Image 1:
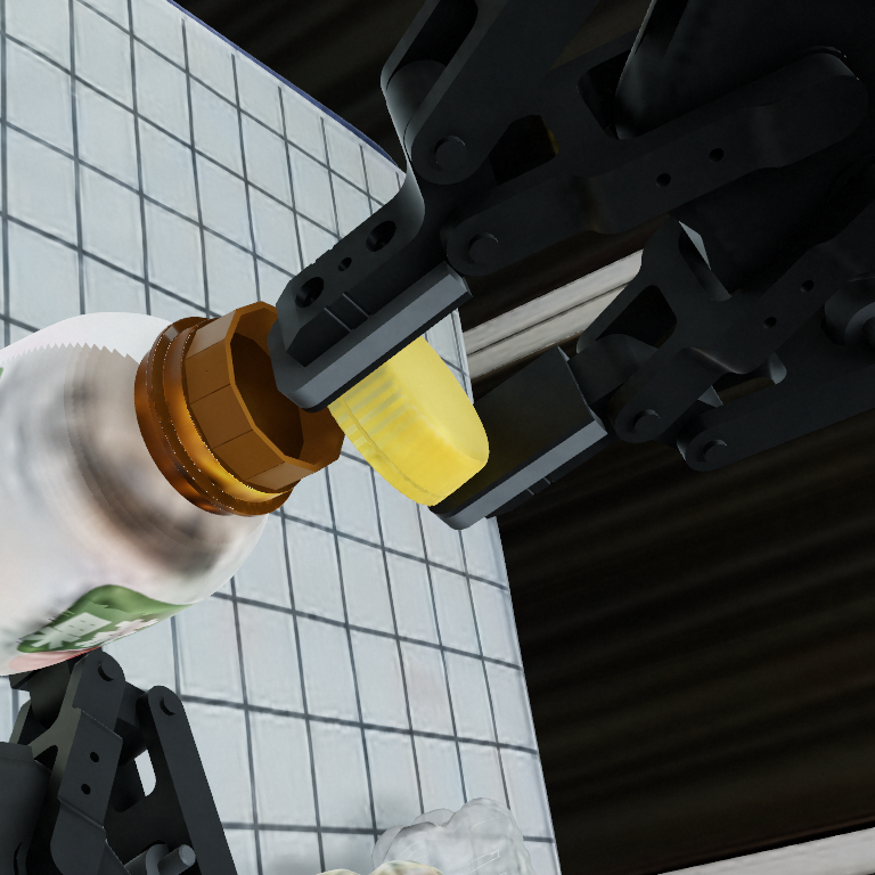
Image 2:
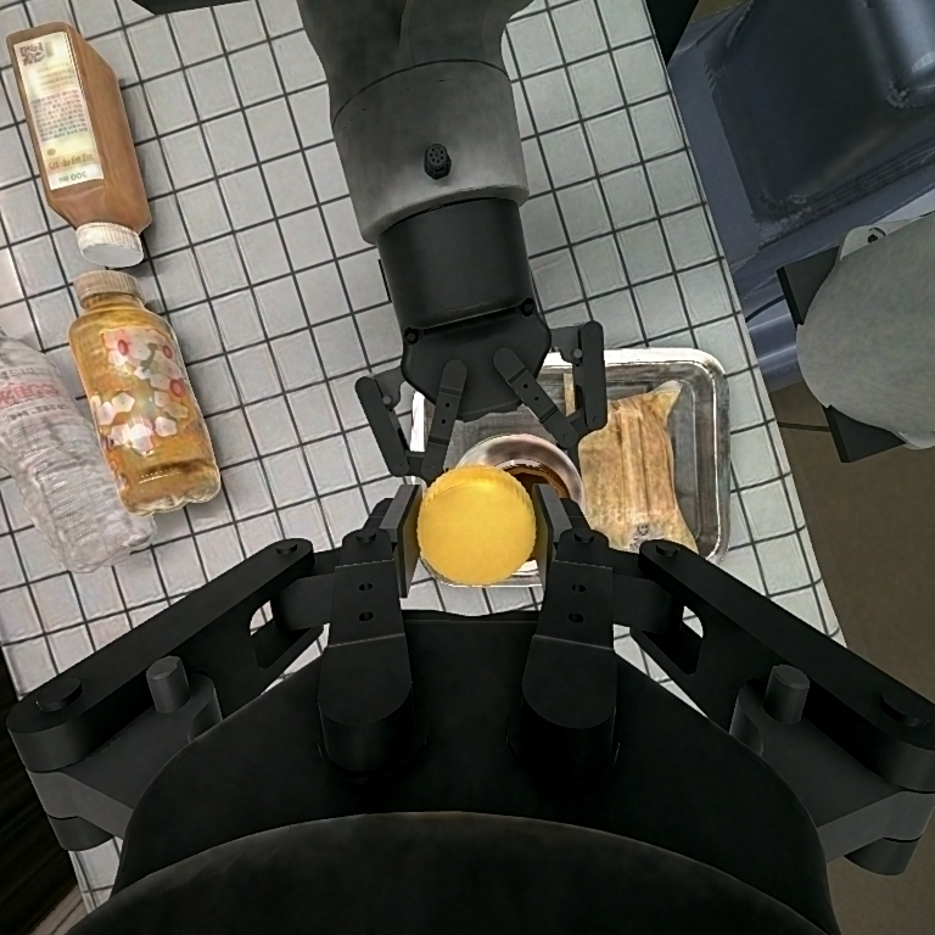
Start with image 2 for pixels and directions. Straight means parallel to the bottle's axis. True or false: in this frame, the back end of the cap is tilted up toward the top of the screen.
False

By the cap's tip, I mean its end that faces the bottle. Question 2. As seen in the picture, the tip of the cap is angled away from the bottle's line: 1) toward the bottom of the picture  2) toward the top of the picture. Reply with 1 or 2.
2

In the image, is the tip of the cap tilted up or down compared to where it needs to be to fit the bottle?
up

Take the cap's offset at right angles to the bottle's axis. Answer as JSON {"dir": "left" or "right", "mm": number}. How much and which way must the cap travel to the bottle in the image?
{"dir": "right", "mm": 17.4}

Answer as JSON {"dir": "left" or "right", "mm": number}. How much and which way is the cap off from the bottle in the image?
{"dir": "left", "mm": 17.4}

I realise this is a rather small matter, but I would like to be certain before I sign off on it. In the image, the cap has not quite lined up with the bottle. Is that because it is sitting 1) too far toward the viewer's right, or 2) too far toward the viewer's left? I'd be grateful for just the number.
2
